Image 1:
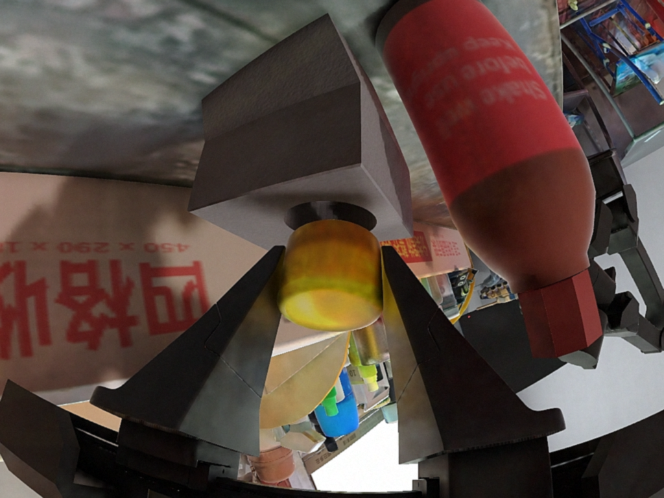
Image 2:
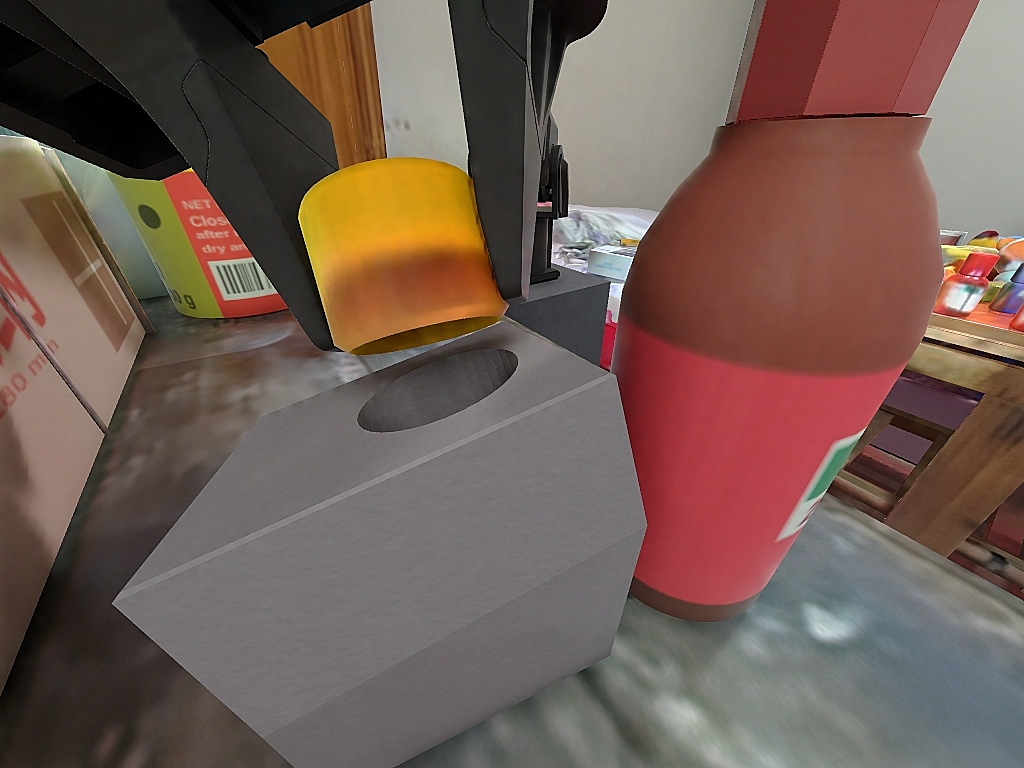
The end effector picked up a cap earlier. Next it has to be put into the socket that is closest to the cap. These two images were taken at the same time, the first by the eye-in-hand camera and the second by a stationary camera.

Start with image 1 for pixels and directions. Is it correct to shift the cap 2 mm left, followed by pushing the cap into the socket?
Not yet. Swing the cap's tail end 20.0 deg to the far side, pivoting on its leading end. Then make that move, and push it straight in.
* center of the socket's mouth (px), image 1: (329, 222)
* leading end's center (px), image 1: (333, 248)
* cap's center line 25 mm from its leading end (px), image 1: (329, 309)
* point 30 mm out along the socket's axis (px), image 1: (326, 301)
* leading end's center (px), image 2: (428, 336)
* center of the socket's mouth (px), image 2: (438, 383)
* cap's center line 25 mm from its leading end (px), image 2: (395, 212)
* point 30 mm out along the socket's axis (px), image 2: (376, 237)
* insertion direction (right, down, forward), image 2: [0.29, 0.87, 0.39]
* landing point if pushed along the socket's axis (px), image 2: (447, 381)
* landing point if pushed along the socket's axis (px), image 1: (334, 222)
